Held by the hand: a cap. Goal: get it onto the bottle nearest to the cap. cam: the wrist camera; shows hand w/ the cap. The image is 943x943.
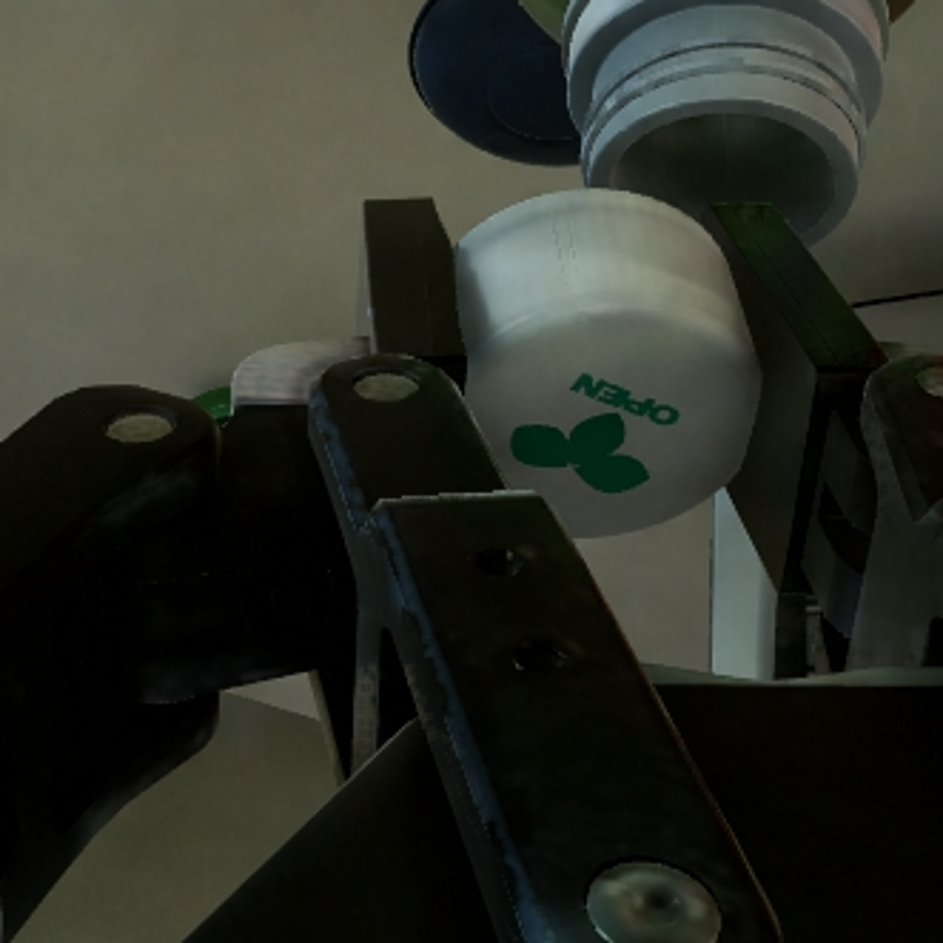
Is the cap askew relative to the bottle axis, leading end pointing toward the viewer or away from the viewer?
Away
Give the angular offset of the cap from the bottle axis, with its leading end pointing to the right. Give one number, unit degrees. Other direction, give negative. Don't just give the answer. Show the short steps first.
Leading end at (573, 309)
10 mm back along its center line: (588, 378)
If it were straight, that would be at (566, 395)
The difference has a component of 21.3 px to the right
At about 11.02 px/mm, that's 21.3 / 11.02 = 1.9 mm
Its tail end leans asin(1.9 / 10) = 11° that way, so its leading end points to the left
=> -11
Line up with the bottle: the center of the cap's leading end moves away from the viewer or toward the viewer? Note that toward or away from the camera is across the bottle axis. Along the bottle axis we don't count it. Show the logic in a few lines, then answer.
Leading end at (573, 309), bottle at (720, 190)
Gap along the axis ≈ 12.7 mm
Pushed straight on, it lands at (580, 208)
Its miss has a component of 21.5 px away from the viewer
Scale that way ≈ 6.67 px/mm
Offset = 21.5 / 6.67 = 3.2 mm
=> Toward
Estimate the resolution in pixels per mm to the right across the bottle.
10.7
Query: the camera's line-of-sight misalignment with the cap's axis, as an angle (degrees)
41°
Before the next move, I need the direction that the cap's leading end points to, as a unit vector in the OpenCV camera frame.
[0.01, -0.67, 0.74]
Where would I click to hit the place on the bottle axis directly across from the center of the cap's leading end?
(718, 293)
